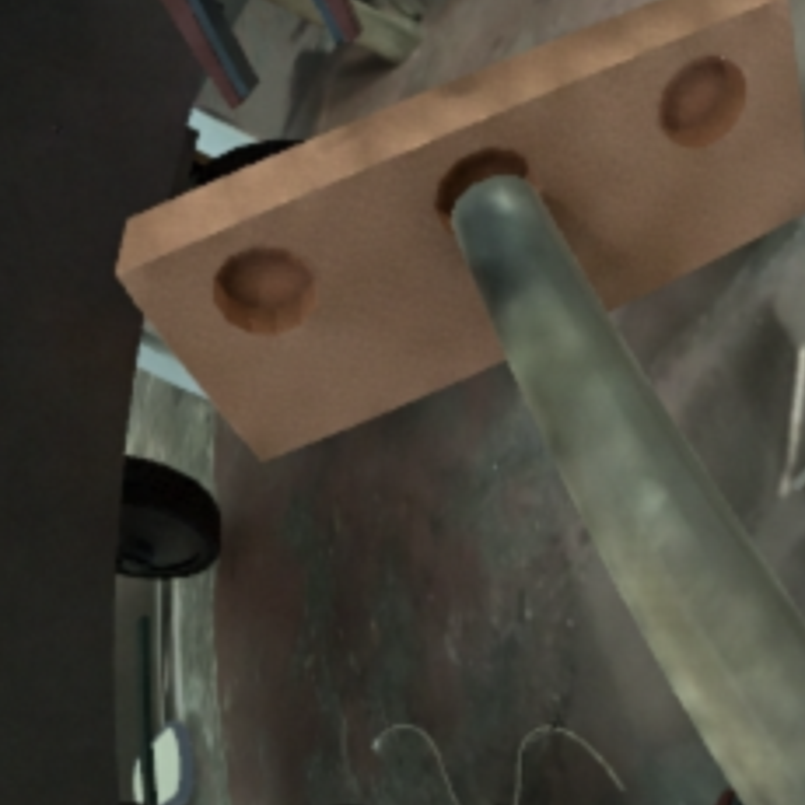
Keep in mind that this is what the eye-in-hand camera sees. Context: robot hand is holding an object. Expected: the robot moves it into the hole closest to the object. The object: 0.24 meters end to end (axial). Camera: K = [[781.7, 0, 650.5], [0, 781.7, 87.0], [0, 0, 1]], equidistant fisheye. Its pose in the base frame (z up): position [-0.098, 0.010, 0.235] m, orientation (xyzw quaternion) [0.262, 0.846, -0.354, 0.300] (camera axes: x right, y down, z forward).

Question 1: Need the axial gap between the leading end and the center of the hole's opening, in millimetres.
6.3 mm
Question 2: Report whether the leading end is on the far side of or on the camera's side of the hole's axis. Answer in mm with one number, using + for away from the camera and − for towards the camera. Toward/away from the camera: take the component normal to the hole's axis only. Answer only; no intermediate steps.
0.2
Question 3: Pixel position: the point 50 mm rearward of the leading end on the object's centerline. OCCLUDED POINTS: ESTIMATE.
[552, 335]
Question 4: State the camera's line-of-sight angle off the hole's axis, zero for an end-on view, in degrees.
34 deg
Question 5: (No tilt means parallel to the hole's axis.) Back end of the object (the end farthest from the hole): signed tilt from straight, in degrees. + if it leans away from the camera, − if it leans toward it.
11°
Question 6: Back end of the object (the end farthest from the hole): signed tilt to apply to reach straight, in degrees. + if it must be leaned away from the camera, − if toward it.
-11°
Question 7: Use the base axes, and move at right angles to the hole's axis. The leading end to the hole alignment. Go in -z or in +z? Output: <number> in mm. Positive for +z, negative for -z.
0.1
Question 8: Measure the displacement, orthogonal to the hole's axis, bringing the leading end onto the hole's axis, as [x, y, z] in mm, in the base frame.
[-0.2, -0.1, 0.1]
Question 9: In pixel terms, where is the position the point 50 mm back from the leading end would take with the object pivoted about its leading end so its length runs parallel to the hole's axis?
[549, 309]
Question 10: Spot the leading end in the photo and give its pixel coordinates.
[494, 208]
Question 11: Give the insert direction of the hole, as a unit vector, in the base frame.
[0.31, -0.95, 0.00]
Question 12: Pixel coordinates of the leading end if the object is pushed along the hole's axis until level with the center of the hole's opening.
[488, 197]
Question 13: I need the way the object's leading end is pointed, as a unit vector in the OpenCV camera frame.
[-0.43, -0.55, 0.72]
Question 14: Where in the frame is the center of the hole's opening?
[488, 197]
